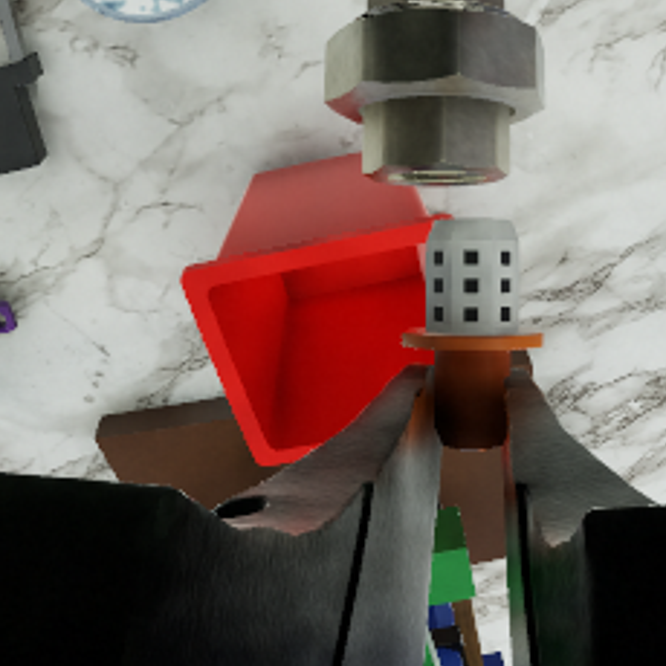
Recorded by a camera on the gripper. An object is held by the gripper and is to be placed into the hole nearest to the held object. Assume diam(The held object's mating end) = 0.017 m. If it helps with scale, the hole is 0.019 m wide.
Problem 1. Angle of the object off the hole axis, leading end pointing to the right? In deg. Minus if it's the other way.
0.4
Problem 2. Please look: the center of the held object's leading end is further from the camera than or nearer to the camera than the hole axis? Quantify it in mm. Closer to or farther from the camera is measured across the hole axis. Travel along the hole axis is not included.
Hard to tell from this view: probably between 7.0 mm nearer and 11.0 mm further. I'd look again from closer, or from another side.
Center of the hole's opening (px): (437, 179)
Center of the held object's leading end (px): (473, 220)
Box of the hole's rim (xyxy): [386, 172, 487, 185]
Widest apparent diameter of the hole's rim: 102 px
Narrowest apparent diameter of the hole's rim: 13 px
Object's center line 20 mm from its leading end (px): (473, 328)
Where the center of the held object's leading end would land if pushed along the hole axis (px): (473, 179)
